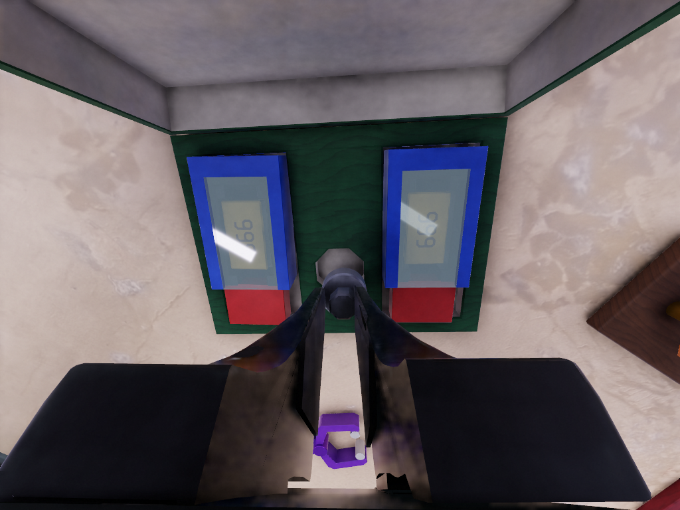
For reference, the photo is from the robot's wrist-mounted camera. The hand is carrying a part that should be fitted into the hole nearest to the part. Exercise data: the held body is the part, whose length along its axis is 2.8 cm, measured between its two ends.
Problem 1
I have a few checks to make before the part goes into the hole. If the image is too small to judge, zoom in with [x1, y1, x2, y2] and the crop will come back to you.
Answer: [320, 200, 450, 330]
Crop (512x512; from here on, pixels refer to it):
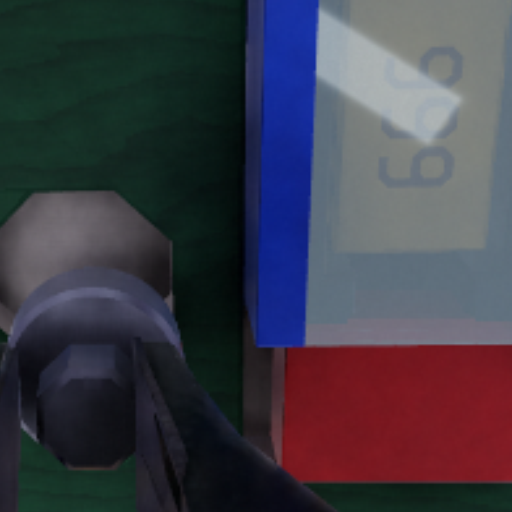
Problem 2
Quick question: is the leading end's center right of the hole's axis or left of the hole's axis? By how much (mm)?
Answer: Right, 3.6 mm
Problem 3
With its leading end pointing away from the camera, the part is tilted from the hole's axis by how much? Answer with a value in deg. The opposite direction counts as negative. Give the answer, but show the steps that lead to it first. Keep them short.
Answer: If it were straight, the part would be seen about 27° from end-on
It's seen about 20° from end-on
Its rear end leans 27 - 20 = 7° towards the camera, so its leading end points away from the camera
So: 7
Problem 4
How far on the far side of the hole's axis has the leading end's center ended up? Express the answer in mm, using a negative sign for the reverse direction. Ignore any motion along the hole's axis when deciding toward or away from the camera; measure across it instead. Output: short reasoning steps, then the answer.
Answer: Leading end at (94, 347), hole at (77, 283)
Gap along the axis ≈ 5.0 mm
Pushed straight in, it lands at (95, 333)
Its miss has a component of 47.7 px away from the camera
Scale that way ≈ 5.88 px/mm
Offset = 47.7 / 5.88 = 8.1 mm
So: 8.1
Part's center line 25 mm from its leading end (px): (91, 413)
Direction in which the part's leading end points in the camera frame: [0.03, -0.22, 0.97]
